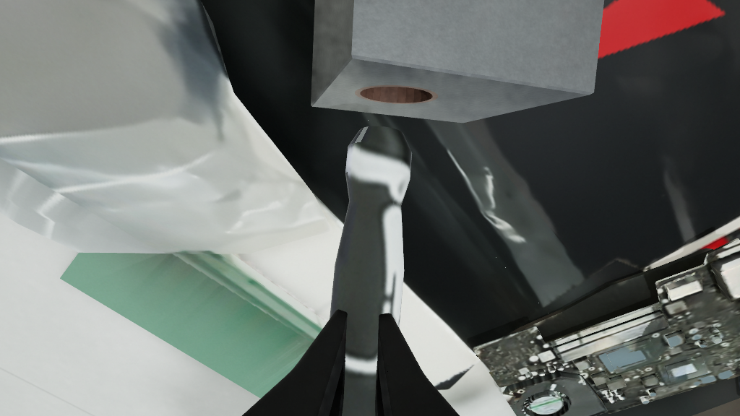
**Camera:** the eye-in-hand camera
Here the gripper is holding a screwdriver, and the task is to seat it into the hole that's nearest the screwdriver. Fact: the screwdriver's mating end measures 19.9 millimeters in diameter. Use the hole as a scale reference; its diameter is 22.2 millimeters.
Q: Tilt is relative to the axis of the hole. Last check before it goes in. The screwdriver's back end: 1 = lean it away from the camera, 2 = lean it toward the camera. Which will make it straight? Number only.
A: 1

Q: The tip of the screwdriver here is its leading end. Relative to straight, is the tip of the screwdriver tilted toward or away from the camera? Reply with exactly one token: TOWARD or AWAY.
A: AWAY

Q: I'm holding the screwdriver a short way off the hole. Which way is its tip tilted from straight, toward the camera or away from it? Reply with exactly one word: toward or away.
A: away

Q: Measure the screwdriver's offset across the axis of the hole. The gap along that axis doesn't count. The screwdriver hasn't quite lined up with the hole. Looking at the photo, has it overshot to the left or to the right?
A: It has overshot to the left.
